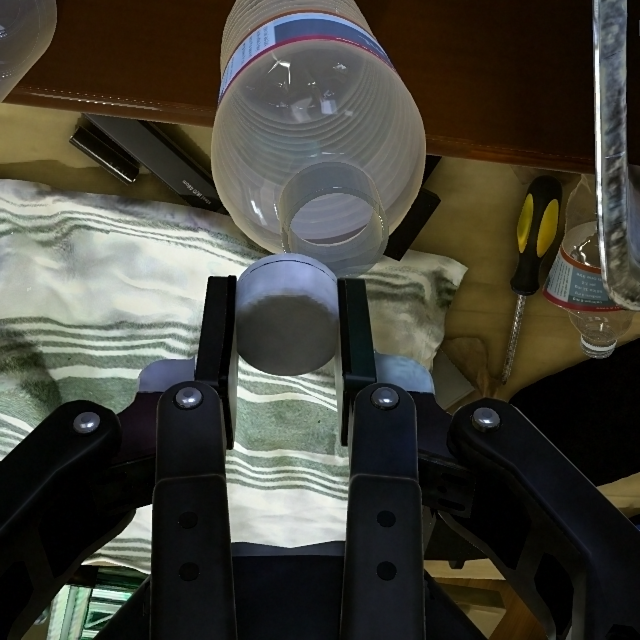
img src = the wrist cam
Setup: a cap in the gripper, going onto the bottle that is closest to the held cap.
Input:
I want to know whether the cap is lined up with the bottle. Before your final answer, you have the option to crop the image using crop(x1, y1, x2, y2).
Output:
crop(90, 100, 470, 480)
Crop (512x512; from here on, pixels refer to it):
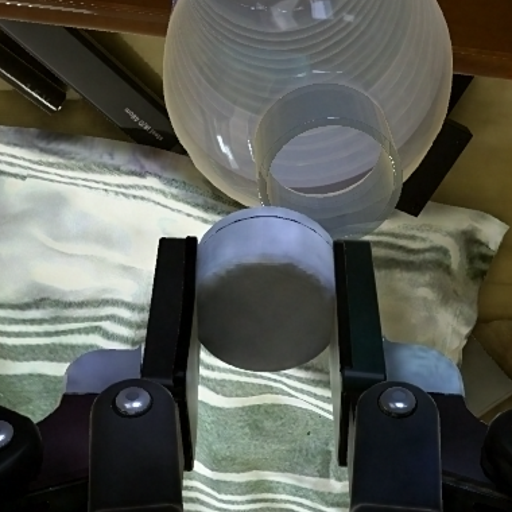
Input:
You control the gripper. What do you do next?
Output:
Swing the cap's tail end 3.6° right, pivoting on its leading end. Move the cap 14 mm right and 13 mm towards the camera. Then slide it straight on.
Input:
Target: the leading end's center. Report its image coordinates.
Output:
(266, 267)
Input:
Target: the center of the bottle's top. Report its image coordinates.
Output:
(330, 185)
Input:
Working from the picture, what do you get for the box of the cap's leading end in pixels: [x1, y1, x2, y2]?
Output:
[193, 205, 339, 324]
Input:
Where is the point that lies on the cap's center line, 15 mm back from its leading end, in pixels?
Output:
(265, 316)
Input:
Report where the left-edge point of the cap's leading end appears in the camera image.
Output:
(194, 274)
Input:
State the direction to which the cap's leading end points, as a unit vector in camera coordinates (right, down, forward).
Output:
[-0.02, -0.58, 0.81]
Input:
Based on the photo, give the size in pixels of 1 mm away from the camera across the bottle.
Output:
5.0
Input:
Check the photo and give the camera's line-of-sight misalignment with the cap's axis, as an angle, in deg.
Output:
34.0°
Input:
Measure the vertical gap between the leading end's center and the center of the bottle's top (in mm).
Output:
3 mm
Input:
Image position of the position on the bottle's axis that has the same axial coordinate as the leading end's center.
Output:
(332, 193)
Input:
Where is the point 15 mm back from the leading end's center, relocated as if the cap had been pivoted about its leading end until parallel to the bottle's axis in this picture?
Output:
(270, 313)
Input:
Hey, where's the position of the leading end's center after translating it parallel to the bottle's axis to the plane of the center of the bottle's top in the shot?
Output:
(265, 257)
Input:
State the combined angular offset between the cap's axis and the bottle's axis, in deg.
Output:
4.1°
